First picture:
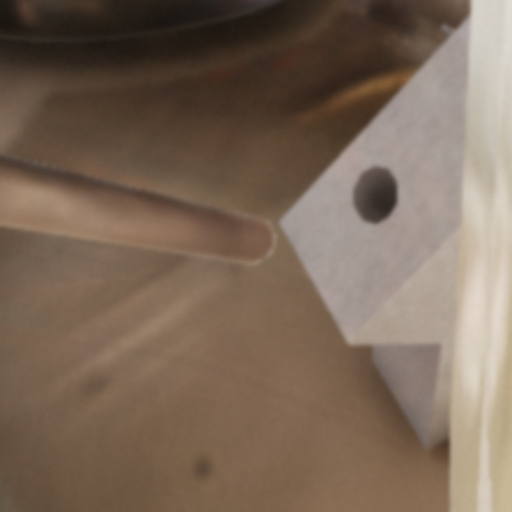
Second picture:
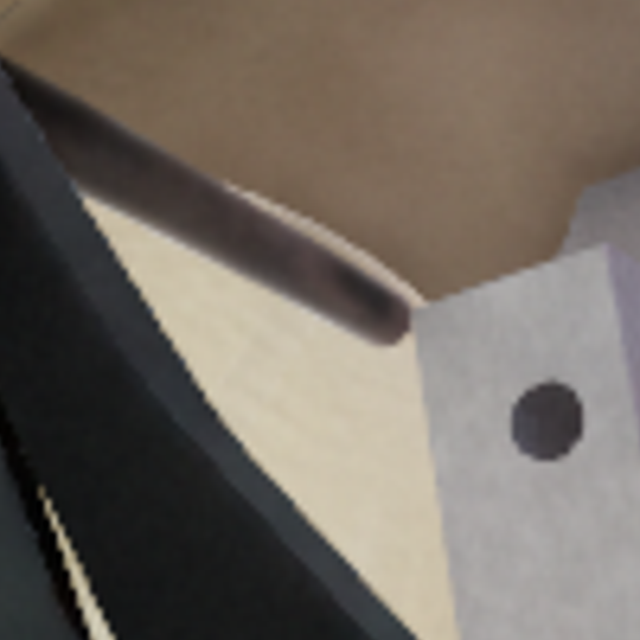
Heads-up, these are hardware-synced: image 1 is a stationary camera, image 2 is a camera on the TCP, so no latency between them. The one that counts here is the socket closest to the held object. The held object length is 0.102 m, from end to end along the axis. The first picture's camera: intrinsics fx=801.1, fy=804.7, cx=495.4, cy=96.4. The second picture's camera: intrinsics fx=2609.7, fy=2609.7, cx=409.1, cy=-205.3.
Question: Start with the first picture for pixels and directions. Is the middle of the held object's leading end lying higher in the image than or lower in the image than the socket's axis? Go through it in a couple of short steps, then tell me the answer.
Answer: Leading end at (268,242), socket at (375,194)
Gap along the axis ≈ 16.1 mm
Pushed straight in, it lands at (361,255)
Its miss has a component of 62.5 px toward the bottom of the picture
Scale that way ≈ 8.23 px/mm
Offset = 62.5 / 8.23 = 7.6 mm
Answer: lower
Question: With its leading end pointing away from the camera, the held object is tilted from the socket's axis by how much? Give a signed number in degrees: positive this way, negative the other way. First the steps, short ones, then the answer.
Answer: Leading end at (268,242)
20 mm back along its center line: (99,215)
If it were straight, that would be at (102,219)
The difference has a component of 3.8 px further from the camera
At about 7.4 px/mm, that's 3.8 / 7.4 = 0.5 mm
Its tail end leans asin(0.5 / 20) = 1° that way, so its leading end points nearer to the camera
Answer: -1
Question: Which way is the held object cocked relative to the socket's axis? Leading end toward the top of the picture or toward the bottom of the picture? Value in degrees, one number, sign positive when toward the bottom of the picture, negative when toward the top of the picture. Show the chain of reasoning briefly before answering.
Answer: Leading end at (268,242)
20 mm back along its center line: (99,215)
If it were straight, that would be at (102,219)
The difference has a component of 3.3 px toward the top of the picture
At about 12.1 px/mm, that's 3.3 / 12.1 = 0.3 mm
Its tail end leans asin(0.3 / 20) = 1° that way, so its leading end points toward the bottom of the picture
Answer: 1
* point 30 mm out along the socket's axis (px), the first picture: (183,146)
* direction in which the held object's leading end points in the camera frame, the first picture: [0.49, 0.27, 0.83]
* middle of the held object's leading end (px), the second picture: (397,325)
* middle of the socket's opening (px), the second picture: (547,421)
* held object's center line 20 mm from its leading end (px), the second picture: (273,260)
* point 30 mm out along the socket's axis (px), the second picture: (368,340)
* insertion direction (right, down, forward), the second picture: [0.50, 0.39, 0.77]
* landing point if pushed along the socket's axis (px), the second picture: (489,368)
